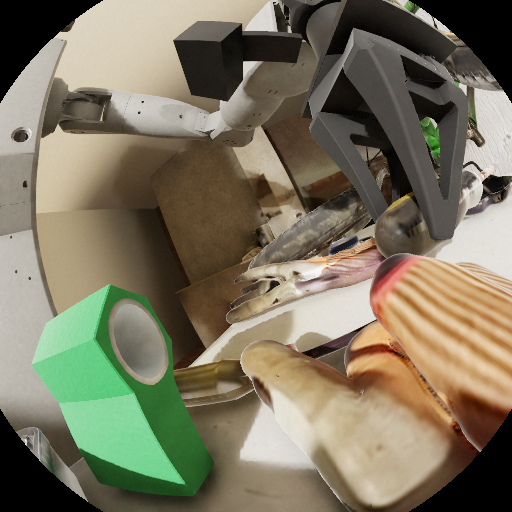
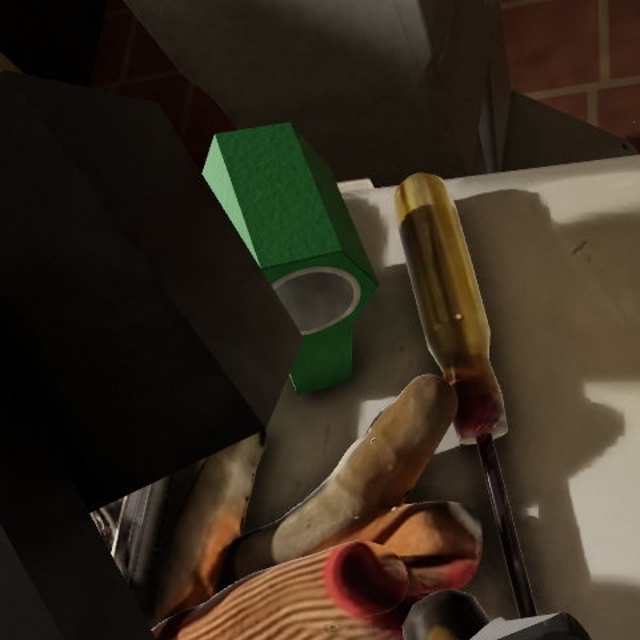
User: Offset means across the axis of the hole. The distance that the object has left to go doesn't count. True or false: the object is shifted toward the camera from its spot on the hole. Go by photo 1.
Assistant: False
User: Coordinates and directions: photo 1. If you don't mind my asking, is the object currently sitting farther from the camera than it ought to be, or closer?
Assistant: farther
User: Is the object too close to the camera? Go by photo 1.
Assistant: No.
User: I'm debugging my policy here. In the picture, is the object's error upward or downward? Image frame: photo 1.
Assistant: Downward
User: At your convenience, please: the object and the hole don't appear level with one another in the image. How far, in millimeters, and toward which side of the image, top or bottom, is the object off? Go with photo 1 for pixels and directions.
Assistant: Toward the bottom, 6 mm
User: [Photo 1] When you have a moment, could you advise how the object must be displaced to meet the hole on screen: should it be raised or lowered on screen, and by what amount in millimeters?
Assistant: Raised, 6 mm
